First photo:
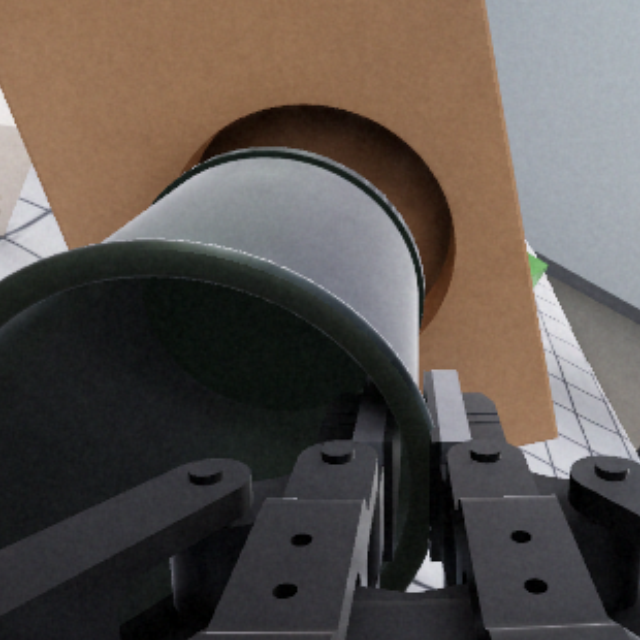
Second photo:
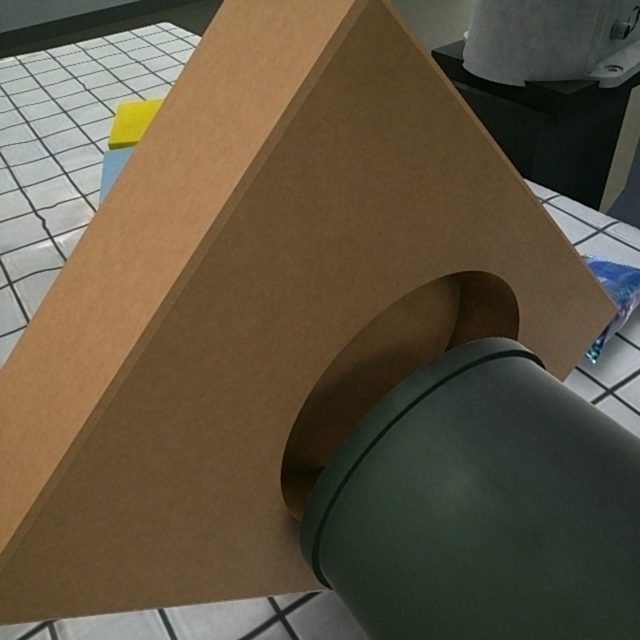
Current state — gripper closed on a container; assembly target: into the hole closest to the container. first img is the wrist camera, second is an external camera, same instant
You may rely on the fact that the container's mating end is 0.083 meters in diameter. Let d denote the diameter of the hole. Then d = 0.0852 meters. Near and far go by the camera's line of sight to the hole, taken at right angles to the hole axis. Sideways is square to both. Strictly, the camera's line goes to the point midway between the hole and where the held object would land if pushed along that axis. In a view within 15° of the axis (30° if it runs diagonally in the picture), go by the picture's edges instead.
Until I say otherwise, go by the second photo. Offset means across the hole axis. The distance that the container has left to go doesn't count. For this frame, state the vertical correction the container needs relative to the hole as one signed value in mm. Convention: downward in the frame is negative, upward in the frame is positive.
+8.4 mm

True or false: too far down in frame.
True

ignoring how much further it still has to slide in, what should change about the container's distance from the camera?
make it closer
